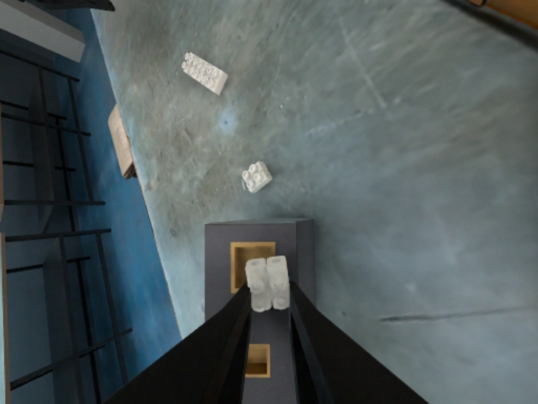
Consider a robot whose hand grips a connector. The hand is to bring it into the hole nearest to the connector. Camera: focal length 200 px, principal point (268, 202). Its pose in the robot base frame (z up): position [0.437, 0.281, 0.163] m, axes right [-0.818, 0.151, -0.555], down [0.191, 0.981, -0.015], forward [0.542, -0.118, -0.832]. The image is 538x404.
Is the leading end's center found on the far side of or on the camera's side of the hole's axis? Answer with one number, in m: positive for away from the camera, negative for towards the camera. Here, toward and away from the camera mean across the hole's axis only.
0.000
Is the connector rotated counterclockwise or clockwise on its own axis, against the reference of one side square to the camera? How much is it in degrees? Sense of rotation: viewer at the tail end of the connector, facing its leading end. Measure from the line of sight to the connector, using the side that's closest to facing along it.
Counterclockwise, 10°
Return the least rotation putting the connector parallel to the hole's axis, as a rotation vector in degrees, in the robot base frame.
[13, -2, 8]
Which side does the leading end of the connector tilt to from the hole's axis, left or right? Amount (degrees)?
Left, 4°
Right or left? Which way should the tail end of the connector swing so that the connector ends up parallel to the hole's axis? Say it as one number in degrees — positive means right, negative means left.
-4
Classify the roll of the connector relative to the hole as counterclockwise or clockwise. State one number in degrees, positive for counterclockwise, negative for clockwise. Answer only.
7
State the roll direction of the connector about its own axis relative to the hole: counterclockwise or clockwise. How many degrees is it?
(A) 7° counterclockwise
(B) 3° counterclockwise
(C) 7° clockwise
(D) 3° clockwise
A
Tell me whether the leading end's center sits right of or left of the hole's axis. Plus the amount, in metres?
Right, 0.010 m
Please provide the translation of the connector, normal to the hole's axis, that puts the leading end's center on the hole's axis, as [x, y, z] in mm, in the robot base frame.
[8.0, -3.9, 5.3]
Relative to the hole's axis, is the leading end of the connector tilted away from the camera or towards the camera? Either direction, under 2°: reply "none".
Towards
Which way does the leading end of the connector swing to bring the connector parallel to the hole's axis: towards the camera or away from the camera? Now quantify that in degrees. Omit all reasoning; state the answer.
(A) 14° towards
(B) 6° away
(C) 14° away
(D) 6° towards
C
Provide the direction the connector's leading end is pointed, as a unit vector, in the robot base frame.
[0.47, -0.33, -0.82]
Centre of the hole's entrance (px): (252, 267)
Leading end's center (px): (269, 276)
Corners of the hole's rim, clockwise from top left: (234, 246), (270, 246), (271, 288), (234, 288)
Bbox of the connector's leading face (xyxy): [247, 255, 290, 297]
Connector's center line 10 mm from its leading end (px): (268, 288)
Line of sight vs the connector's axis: 33°
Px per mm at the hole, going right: 1.7
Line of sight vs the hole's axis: 17°
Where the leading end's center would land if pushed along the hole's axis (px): (269, 271)
